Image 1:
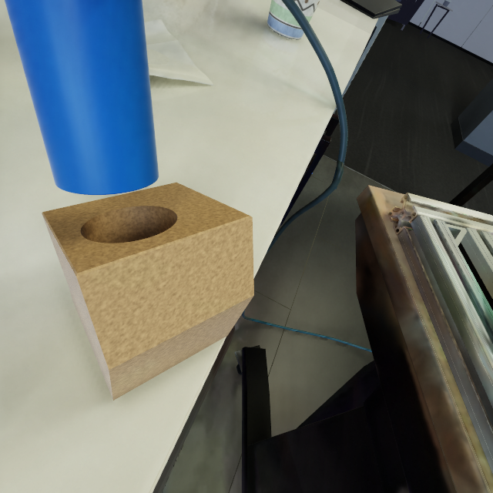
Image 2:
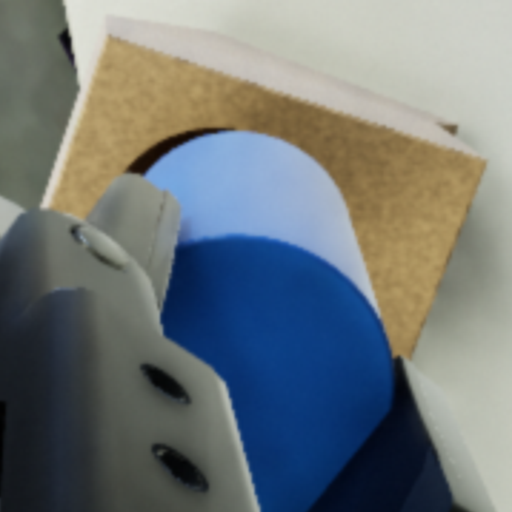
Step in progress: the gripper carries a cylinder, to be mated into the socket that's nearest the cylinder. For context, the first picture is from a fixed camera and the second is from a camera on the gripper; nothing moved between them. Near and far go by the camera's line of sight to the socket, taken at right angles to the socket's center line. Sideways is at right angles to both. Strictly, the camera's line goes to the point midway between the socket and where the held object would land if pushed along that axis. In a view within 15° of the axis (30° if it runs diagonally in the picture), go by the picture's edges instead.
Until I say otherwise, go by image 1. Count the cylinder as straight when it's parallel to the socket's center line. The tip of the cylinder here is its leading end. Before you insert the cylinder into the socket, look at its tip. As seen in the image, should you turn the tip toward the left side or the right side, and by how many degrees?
The right side, 3 degrees

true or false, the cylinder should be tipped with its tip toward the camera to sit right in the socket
true

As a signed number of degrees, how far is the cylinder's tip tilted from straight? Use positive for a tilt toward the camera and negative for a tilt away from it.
-4°

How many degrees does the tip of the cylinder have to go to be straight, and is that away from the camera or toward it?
4°, toward the camera

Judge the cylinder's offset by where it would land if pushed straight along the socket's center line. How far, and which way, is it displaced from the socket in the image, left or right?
3 mm left

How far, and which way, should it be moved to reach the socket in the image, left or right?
3 mm right

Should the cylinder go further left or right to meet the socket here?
right
